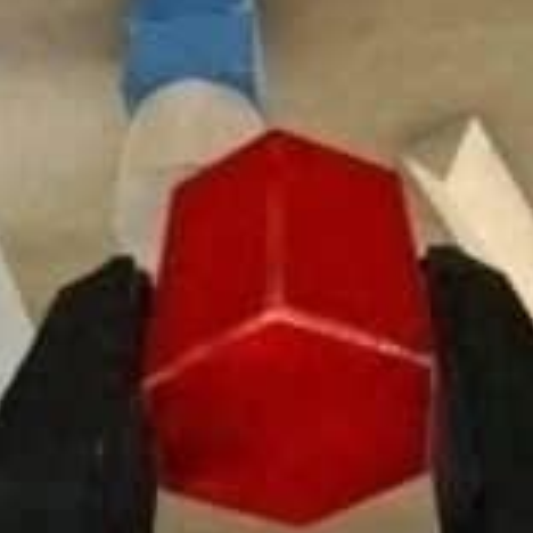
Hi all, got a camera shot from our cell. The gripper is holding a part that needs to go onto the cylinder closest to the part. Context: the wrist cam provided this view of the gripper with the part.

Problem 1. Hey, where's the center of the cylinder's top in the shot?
(187, 224)

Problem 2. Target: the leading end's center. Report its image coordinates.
(289, 228)

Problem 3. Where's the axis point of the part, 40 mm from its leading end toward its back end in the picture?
(290, 432)

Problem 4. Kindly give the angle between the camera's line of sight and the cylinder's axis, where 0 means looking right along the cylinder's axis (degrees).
42°

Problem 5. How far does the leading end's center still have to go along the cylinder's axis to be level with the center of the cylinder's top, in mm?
14 mm

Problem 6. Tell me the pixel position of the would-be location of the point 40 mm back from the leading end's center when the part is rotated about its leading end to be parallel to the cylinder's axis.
(293, 440)

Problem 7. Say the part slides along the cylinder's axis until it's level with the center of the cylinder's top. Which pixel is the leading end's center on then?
(288, 177)

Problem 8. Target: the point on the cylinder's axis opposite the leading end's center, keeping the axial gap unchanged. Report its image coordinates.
(180, 278)

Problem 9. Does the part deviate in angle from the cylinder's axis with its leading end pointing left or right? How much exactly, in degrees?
right, 1°

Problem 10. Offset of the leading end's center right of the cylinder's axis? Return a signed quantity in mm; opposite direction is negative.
18

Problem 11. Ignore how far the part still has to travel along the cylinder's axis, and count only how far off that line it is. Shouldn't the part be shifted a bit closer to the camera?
No

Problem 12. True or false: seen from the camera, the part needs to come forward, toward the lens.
False
